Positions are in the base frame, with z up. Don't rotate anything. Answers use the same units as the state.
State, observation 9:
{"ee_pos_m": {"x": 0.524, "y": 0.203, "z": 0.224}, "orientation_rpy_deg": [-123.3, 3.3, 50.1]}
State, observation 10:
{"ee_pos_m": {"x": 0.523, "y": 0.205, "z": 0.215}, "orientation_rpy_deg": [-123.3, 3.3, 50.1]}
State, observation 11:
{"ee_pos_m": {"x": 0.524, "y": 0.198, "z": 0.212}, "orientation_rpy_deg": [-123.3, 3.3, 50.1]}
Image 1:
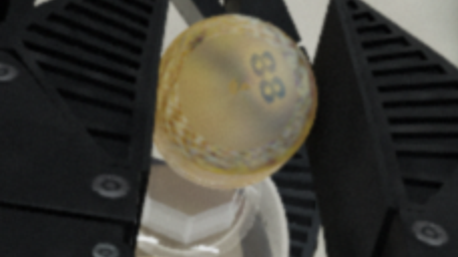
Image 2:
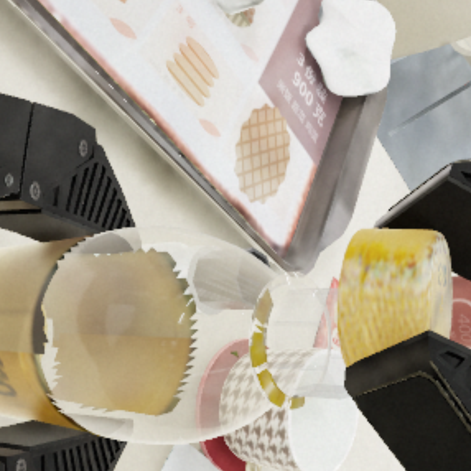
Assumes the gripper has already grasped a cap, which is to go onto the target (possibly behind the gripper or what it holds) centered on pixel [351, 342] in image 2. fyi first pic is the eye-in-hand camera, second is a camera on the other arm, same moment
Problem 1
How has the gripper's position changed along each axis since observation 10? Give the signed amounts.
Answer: {"x": 0.001, "y": -0.007, "z": -0.003}
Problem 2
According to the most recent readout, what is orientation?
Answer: [-123.3, 3.3, 50.1]
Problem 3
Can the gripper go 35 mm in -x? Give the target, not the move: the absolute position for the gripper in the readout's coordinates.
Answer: {"x": 0.489, "y": 0.198, "z": 0.212}
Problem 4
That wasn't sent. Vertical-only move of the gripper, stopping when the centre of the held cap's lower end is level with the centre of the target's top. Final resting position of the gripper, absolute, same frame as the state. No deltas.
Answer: {"x": 0.524, "y": 0.198, "z": 0.206}
